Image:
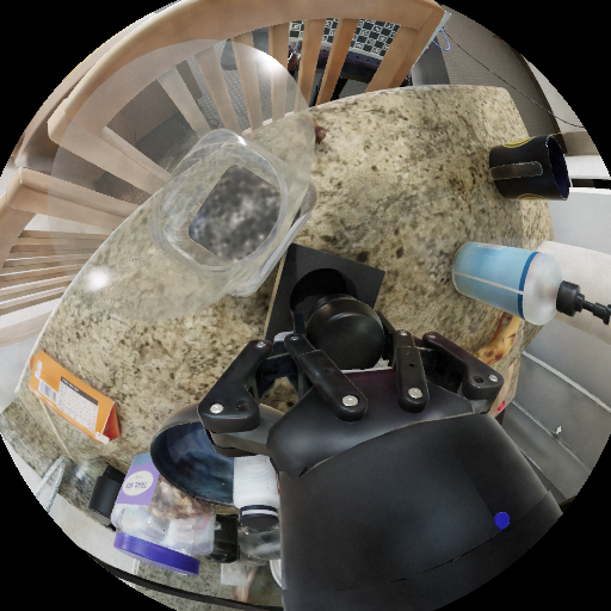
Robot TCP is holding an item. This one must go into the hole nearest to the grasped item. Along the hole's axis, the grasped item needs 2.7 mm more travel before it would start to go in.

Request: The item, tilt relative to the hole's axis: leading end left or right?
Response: Right
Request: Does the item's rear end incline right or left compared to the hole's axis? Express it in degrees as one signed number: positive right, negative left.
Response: -5.7
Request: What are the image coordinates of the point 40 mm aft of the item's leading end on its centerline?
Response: (348, 345)
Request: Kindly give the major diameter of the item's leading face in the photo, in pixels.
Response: 60 px
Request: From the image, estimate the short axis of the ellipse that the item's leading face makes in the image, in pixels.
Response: 55 px
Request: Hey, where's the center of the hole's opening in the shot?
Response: (325, 303)
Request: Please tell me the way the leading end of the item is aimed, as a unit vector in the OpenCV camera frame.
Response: [-0.05, -0.28, 0.96]
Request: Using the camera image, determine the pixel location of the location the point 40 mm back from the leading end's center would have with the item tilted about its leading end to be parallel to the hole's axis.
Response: (354, 345)
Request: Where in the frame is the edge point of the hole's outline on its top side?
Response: (325, 268)
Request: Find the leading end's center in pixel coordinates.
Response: (336, 322)
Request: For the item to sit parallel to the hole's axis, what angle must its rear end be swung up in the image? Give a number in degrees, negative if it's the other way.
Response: -0.6
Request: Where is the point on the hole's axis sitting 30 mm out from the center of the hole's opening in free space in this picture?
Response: (335, 316)
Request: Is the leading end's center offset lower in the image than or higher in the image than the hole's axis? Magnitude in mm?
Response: Lower, 15.3 mm
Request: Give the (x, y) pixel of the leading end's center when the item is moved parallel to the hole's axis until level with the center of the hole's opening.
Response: (335, 321)
